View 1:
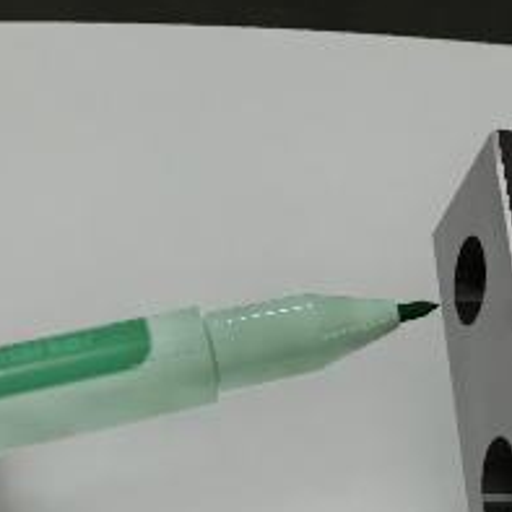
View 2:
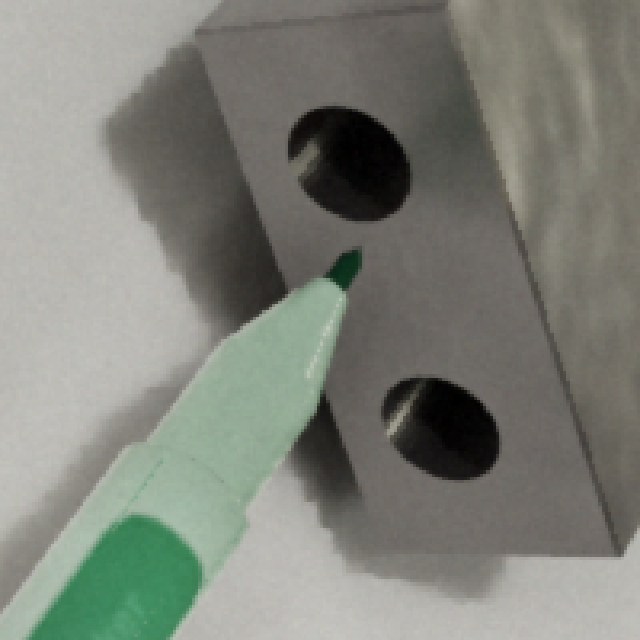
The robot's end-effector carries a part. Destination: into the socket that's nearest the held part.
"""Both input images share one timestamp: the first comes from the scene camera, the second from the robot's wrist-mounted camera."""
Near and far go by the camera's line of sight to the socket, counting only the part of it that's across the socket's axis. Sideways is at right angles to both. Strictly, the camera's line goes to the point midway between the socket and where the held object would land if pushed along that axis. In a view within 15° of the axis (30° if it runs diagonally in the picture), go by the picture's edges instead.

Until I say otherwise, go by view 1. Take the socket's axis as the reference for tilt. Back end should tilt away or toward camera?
toward
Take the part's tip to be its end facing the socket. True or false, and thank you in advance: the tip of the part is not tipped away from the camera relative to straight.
True
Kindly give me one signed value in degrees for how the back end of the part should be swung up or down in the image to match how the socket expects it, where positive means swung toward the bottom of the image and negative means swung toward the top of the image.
-15.1°
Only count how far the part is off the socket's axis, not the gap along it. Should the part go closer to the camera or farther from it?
Farther
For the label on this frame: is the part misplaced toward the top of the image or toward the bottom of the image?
Bottom
